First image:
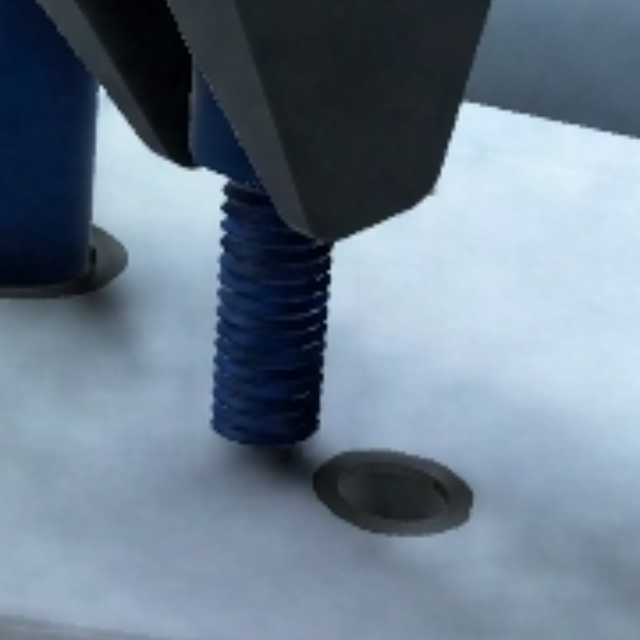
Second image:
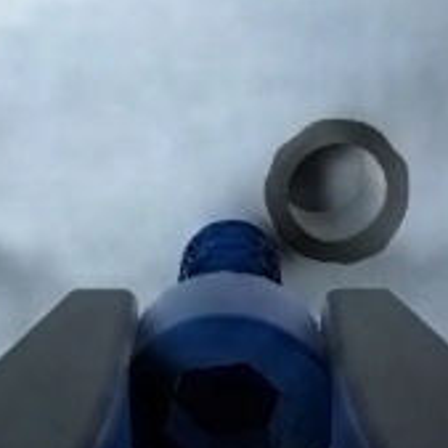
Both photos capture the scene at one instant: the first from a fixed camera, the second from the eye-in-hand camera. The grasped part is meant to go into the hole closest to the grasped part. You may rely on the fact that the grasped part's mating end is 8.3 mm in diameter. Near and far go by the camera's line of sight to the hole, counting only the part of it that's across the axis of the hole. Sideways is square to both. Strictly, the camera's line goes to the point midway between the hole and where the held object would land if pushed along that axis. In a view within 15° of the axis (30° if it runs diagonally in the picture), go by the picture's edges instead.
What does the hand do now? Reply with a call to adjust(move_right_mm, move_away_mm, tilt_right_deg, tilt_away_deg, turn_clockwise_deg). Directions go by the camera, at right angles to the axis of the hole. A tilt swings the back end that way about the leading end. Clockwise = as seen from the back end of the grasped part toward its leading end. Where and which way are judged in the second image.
adjust(10.9, -1.2, 4, 2, 0)
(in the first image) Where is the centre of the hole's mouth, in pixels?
(393, 490)
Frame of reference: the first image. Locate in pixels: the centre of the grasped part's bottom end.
(265, 424)
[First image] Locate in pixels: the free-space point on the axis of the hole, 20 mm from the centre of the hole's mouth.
(436, 252)
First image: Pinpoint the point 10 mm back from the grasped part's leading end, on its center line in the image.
(273, 303)
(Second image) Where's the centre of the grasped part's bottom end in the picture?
(230, 264)
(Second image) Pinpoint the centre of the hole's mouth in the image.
(338, 193)
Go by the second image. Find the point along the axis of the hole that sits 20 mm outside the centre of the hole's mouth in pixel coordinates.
(390, 265)
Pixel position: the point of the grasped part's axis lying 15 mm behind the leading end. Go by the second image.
(229, 331)
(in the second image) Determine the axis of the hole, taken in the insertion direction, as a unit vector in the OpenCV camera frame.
[-0.06, -0.30, 0.95]
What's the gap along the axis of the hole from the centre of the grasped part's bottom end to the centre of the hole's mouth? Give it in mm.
2.2 mm
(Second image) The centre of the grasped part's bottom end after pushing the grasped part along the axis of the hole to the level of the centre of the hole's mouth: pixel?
(228, 256)
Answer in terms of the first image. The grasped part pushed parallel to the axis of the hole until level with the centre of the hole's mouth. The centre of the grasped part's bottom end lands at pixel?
(262, 449)
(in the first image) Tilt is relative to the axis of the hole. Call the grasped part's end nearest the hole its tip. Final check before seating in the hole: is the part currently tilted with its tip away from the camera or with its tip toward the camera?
It is tilted with its tip 3° toward the camera.
